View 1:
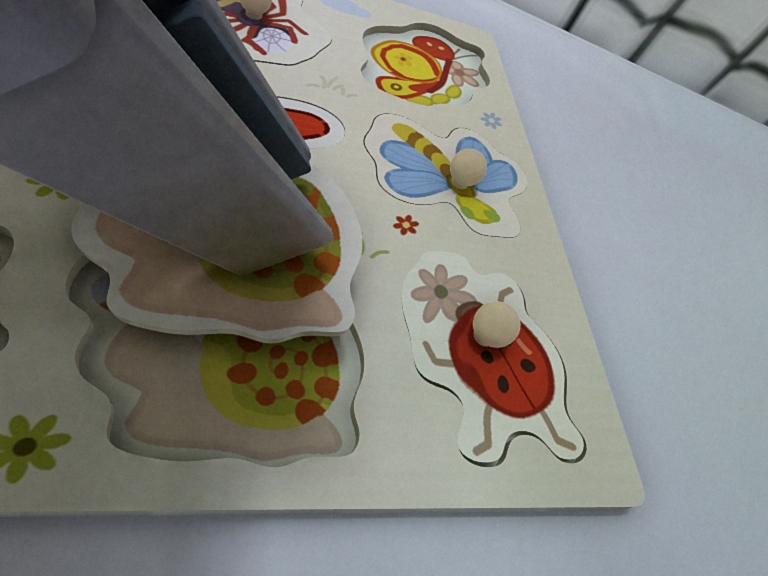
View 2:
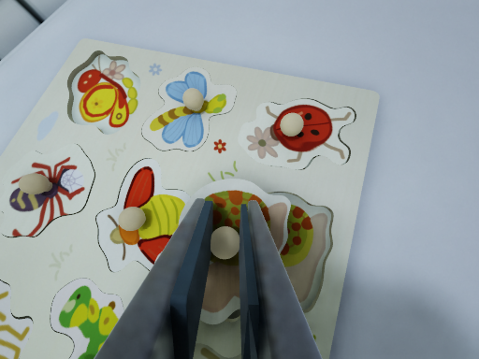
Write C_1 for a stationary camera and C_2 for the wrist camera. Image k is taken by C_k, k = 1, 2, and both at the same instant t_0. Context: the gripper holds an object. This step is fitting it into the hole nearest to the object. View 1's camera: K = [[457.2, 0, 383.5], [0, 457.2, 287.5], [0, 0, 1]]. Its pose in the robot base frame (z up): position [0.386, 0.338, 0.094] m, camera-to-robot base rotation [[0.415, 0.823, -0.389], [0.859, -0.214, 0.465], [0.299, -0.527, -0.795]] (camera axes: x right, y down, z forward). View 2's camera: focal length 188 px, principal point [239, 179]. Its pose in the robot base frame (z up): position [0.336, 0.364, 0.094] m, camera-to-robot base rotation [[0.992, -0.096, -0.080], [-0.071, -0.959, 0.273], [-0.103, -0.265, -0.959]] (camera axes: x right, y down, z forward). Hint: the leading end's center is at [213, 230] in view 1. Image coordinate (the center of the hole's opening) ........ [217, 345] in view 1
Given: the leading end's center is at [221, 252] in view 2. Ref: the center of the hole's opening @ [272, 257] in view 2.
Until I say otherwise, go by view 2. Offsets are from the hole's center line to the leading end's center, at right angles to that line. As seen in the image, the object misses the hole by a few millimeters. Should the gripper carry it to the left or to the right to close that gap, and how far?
To the right, 23.0 mm
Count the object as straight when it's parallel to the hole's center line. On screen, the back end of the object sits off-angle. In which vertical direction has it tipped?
Down
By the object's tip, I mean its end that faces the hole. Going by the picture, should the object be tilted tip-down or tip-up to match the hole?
tip-down
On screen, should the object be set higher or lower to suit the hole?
lower
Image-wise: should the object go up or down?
Down
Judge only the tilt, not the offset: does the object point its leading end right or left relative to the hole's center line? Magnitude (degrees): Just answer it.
9° left
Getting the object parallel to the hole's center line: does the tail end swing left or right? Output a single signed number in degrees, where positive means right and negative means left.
-9
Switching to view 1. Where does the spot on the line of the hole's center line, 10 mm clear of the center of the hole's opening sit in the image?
[217, 325]
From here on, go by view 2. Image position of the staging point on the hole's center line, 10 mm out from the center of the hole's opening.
[273, 260]
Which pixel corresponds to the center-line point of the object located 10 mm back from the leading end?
[220, 258]
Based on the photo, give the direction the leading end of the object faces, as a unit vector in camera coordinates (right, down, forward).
[-0.05, 0.15, 0.99]
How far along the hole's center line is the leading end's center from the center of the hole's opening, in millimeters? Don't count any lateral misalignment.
12.6 mm
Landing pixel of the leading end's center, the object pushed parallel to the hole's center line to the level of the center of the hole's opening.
[226, 250]
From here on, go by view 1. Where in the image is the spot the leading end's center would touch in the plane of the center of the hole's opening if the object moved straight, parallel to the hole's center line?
[213, 261]
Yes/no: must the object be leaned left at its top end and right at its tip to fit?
no
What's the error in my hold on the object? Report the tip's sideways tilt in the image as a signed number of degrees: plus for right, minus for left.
5°
